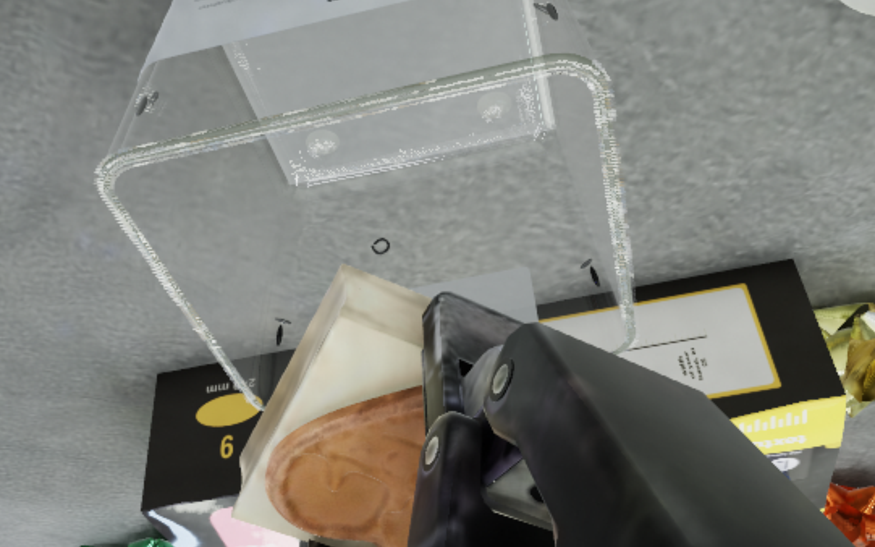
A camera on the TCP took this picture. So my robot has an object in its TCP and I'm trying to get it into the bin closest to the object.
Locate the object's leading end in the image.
(405, 406)
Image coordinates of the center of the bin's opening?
(397, 275)
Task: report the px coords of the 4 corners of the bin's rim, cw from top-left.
(98, 175), (589, 64), (628, 352), (268, 416)
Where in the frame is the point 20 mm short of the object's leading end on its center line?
(409, 476)
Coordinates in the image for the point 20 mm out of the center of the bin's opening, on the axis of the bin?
(402, 350)
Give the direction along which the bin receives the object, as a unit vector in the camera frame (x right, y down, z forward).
[-0.05, -0.76, 0.65]
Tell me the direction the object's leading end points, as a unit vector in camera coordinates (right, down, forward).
[-0.04, -0.49, 0.87]
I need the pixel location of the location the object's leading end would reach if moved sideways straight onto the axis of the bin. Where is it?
(406, 403)
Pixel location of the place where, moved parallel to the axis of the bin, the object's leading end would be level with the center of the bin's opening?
(397, 278)
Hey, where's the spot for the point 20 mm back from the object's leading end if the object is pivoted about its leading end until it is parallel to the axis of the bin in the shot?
(411, 499)
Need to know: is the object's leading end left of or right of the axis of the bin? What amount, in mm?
Left, 0.2 mm
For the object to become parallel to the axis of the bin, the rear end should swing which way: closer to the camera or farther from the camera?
Farther
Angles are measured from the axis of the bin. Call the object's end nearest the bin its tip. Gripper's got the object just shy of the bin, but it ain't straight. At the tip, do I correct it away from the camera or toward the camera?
Toward
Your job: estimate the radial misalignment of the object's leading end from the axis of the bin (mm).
1.1 mm
